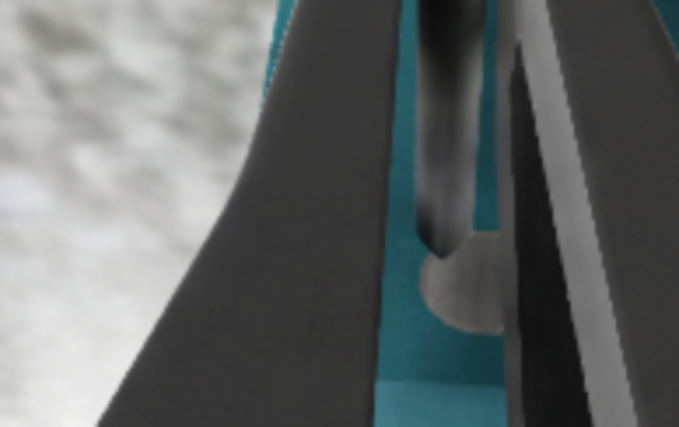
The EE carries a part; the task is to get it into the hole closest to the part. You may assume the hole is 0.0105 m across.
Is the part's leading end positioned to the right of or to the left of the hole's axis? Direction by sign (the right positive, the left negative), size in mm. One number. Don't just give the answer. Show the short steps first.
Leading end at (442, 255), hole at (484, 281)
Gap along the axis ≈ 5.2 mm
Pushed straight in, it lands at (440, 292)
Its miss has a component of 43.4 px to the left
Scale that way ≈ 10.95 px/mm
Offset = 43.4 / 10.95 = 4.0 mm
Answer: -4.0

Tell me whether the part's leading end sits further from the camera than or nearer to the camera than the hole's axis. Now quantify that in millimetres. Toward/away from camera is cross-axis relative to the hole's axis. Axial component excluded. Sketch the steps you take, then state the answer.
Leading end at (442, 255), hole at (484, 281)
Gap along the axis ≈ 5.2 mm
Pushed straight in, it lands at (440, 292)
Its miss has a component of 14.2 px nearer to the camera
Scale that way ≈ 8.68 px/mm
Offset = 14.2 / 8.68 = 1.6 mm
Answer: Nearer, 1.6 mm

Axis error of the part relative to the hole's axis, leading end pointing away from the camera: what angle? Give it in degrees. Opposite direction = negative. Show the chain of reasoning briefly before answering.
Leading end at (442, 255)
30 mm back along its center line: (450, 38)
If it were straight, that would be at (456, 1)
The difference has a component of 34.1 px nearer to the camera
At about 8.85 px/mm, that's 34.1 / 8.85 = 3.9 mm
Its tail end leans asin(3.9 / 30) = 7° that way, so its leading end points further from the camera
Answer: 7

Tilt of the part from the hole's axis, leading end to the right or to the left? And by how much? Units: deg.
0°
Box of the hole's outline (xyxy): [427, 236, 541, 328]
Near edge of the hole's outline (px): (481, 328)
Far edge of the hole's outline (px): (487, 236)
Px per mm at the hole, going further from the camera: 8.6
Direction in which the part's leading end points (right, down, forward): [-0.03, 0.66, 0.75]
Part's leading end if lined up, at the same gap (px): (487, 244)
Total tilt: 7°
